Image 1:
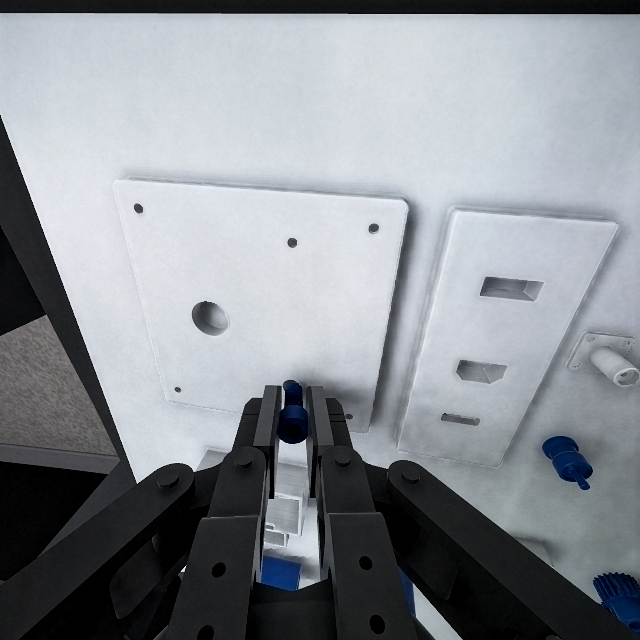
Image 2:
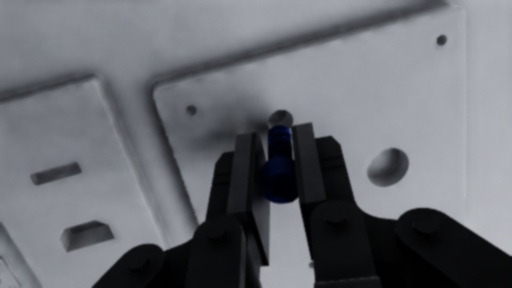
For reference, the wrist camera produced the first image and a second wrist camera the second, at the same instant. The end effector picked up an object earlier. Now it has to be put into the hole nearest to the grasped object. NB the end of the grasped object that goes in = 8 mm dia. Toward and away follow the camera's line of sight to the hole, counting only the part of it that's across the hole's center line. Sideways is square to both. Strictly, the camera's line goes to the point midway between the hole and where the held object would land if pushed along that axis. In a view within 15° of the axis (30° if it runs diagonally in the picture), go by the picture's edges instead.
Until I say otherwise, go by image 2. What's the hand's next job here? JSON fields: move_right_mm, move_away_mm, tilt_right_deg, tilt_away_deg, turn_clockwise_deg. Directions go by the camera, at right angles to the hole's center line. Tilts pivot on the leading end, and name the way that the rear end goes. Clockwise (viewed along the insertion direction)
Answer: {"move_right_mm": 2.6, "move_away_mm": -1.9, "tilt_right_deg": 15, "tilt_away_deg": -5, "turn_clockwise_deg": 0}
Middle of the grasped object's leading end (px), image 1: x=293, y=389
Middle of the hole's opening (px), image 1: x=291, y=387
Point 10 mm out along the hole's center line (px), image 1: x=286, y=401
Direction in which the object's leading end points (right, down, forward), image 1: [-0.08, -0.34, 0.94]
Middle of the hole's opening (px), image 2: x=280, y=121
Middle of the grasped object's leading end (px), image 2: x=279, y=134
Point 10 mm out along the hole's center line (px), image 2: x=287, y=133
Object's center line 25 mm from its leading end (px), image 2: x=281, y=182
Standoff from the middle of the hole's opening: 4 mm
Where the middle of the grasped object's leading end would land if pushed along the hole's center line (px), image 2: x=276, y=129
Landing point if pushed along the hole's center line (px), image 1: x=295, y=384
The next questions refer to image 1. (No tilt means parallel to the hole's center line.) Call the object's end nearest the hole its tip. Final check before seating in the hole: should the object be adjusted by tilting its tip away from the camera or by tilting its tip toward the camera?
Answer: It should be adjusted by tilting its tip 11° toward the camera.
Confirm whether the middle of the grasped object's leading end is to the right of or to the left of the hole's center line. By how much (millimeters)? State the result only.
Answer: Right, 1 mm
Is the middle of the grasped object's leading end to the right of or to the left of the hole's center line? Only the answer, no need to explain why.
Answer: Right
